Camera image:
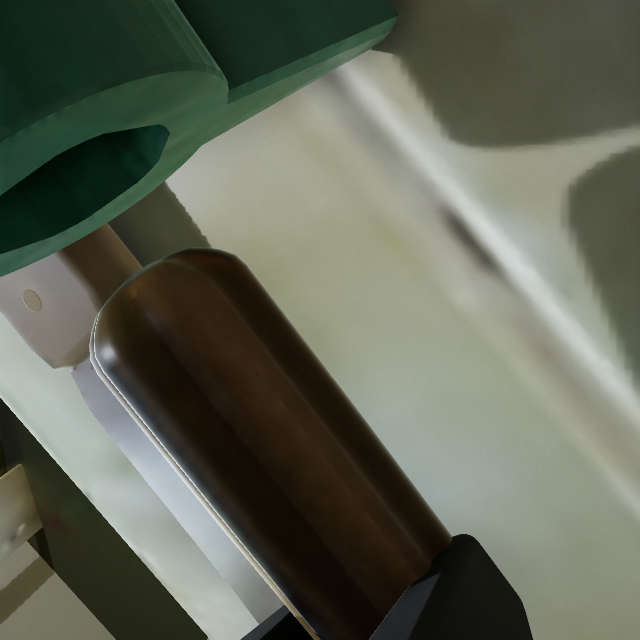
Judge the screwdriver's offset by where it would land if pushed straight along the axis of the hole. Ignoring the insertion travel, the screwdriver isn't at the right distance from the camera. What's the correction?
Bring it closer to the camera.

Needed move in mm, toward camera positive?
4.5 mm

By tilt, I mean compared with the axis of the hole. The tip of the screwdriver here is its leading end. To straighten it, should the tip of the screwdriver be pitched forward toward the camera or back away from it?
The tip should be pitched back away from the camera.

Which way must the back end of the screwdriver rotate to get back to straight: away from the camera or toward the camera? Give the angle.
Toward the camera, 3.7°

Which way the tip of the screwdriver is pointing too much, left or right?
It points too much to the left.

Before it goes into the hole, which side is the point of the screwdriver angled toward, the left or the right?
It's angled toward the left.

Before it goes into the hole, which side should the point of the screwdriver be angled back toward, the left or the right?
It should be angled back toward the right.
